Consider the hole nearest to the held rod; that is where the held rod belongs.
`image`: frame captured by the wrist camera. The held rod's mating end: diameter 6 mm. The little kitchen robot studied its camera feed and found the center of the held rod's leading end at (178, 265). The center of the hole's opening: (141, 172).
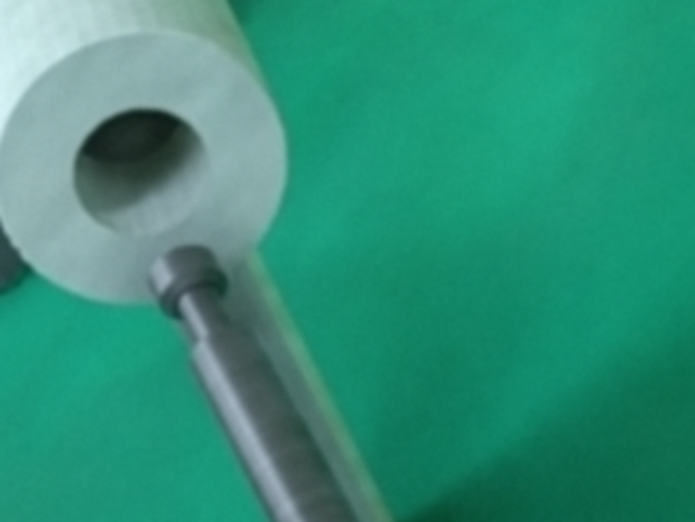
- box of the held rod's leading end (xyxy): [144, 238, 213, 292]
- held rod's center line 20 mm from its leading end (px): (272, 442)
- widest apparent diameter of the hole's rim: 139 px
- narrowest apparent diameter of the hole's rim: 126 px
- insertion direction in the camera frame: [-0.13, -0.47, 0.88]
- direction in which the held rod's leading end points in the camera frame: [-0.35, -0.70, 0.63]
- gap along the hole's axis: 3.3 mm
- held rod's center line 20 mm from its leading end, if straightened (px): (216, 382)
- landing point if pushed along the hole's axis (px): (173, 248)
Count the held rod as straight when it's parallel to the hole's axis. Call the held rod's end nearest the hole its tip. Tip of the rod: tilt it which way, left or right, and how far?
8° to the right
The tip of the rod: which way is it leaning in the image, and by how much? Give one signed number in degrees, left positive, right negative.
8°
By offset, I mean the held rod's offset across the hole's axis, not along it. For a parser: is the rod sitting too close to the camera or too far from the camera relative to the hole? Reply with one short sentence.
It is too far from the camera.
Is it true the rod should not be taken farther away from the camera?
Yes
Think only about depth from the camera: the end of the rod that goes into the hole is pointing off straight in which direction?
Toward the camera
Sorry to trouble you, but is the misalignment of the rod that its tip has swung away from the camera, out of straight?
No
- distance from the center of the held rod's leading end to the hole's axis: 7.4 mm
